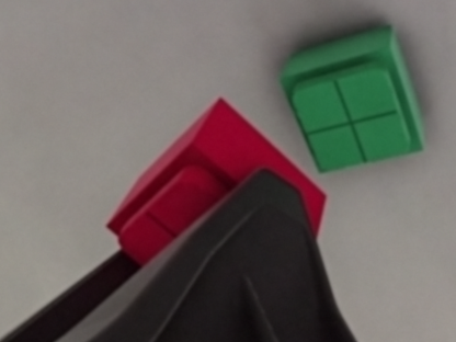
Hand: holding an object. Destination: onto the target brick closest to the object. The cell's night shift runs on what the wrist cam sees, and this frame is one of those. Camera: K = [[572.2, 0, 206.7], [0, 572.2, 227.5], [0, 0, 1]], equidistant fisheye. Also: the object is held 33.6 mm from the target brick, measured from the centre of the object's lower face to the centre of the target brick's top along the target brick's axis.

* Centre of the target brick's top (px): [351, 122]
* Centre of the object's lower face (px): [228, 185]
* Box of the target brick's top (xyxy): [286, 65, 412, 174]
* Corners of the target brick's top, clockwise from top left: [286, 92], [383, 65], [412, 154], [321, 174]
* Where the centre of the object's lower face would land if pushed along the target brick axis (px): [262, 117]

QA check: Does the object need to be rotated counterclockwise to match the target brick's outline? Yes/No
No

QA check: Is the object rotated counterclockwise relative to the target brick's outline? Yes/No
Yes

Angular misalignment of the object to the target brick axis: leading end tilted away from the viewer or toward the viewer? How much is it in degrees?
0 degrees

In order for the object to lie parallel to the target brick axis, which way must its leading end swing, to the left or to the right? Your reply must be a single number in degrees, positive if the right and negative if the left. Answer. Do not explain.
1

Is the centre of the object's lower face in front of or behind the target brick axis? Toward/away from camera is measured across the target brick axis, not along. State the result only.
Behind

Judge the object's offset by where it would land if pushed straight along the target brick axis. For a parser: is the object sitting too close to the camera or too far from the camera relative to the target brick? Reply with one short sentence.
It is too far from the camera.
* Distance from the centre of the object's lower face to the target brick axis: 24.4 mm
